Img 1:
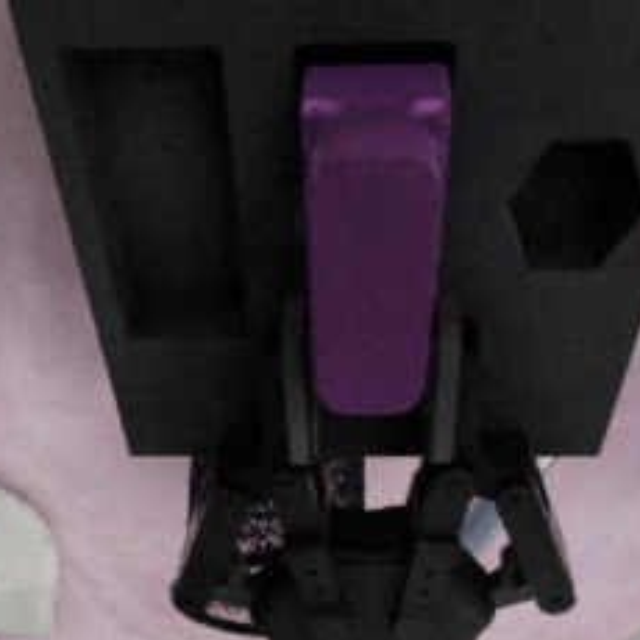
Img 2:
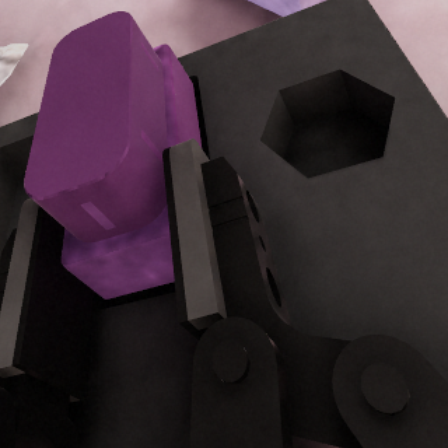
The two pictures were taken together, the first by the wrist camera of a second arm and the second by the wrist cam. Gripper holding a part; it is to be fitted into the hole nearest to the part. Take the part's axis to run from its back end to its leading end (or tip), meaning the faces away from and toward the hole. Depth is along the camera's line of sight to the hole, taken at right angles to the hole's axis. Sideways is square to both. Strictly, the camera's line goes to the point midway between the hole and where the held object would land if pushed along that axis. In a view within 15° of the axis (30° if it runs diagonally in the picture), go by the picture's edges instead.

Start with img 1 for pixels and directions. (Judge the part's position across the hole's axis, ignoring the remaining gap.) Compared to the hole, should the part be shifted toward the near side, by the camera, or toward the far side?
Toward the near side, 1 mm.

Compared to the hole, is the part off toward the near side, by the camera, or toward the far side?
Toward the far side, 1 mm.

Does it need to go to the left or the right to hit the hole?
left

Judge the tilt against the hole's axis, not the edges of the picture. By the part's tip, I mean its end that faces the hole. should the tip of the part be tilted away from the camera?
no

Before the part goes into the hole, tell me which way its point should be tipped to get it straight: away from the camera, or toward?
Toward
